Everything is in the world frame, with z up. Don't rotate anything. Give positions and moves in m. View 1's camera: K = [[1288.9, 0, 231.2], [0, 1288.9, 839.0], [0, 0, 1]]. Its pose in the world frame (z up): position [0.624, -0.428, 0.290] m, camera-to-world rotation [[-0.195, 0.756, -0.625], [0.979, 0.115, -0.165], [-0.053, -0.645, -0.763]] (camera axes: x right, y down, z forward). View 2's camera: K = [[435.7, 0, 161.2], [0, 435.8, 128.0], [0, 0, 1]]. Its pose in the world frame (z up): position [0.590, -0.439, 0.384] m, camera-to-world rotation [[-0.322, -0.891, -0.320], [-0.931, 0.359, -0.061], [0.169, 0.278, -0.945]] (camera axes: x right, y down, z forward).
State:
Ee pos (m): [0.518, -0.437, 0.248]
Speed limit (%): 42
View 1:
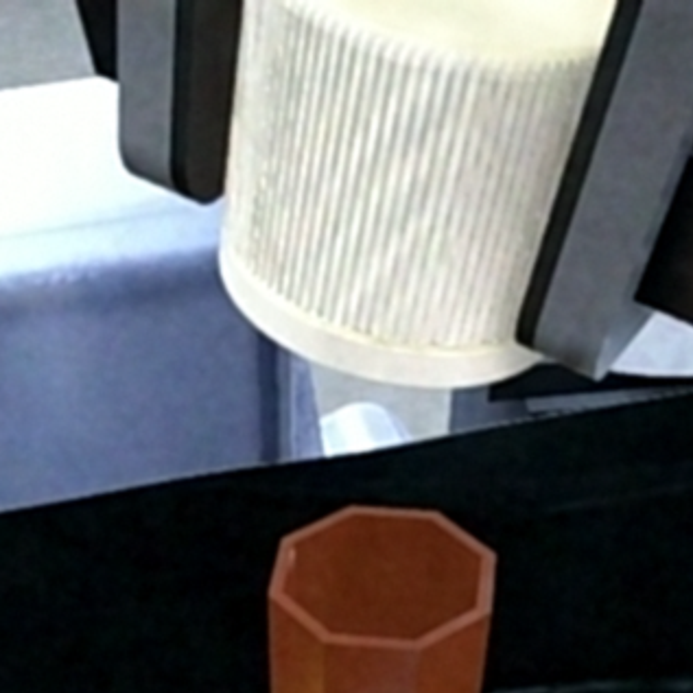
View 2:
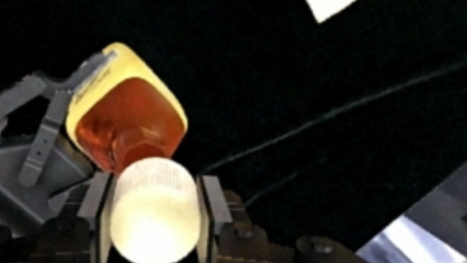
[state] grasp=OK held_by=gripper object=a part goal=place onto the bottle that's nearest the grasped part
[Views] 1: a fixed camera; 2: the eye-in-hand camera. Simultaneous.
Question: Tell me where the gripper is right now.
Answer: [0.518, -0.437, 0.248]
